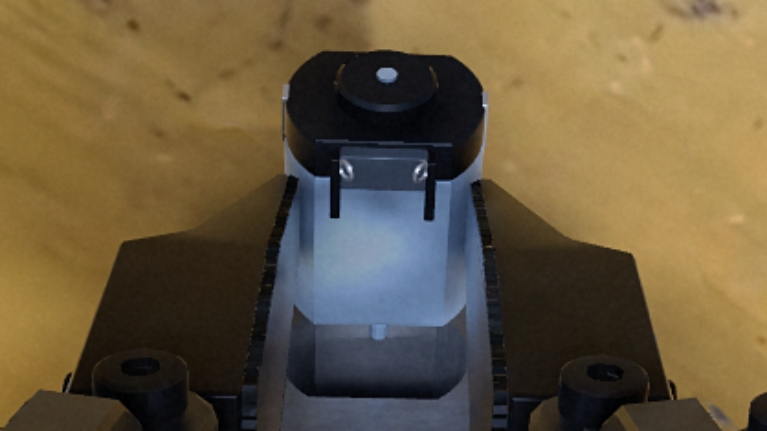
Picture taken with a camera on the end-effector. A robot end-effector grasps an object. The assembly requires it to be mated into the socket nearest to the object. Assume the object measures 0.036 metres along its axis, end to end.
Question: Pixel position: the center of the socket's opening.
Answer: x=375, y=354

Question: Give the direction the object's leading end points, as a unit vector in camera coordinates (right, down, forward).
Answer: [-0.11, 0.78, 0.62]

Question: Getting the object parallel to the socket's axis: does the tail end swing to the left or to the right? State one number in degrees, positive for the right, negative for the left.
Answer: 0

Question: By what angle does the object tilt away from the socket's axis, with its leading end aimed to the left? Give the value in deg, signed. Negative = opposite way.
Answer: 0

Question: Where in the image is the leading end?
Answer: x=378, y=335

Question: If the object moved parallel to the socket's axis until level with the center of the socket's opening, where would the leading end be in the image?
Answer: x=377, y=352

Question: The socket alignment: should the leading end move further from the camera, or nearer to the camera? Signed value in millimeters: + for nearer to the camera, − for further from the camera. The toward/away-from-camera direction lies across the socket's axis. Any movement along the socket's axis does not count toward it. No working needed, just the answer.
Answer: 0

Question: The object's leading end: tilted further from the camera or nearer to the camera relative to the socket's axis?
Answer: further

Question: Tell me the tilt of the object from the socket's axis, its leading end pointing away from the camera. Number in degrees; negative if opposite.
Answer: +9
